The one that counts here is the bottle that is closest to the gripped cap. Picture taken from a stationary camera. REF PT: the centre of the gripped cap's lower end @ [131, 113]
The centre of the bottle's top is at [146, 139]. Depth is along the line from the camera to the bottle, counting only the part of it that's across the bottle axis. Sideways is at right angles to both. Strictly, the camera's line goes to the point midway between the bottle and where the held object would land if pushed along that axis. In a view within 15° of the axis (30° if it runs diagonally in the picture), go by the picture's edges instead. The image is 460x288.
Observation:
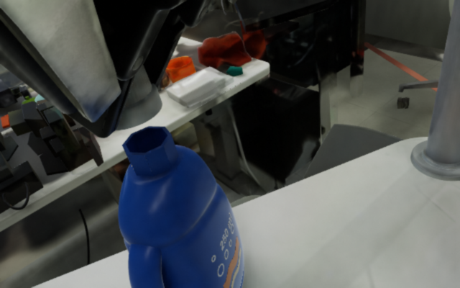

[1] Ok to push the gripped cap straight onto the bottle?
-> No. Move the gripped cap 1.7 mm right and 4.8 mm toward the camera. Then slide it straight on.

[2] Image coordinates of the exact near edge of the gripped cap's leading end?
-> [136, 128]

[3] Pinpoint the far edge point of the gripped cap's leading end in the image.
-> [125, 100]

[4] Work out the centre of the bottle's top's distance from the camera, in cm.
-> 14.2 cm

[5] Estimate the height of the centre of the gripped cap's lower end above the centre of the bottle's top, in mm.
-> 10.9 mm

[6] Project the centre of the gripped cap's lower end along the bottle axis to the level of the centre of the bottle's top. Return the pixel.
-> [140, 135]

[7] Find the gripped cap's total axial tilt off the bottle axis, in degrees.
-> 0°
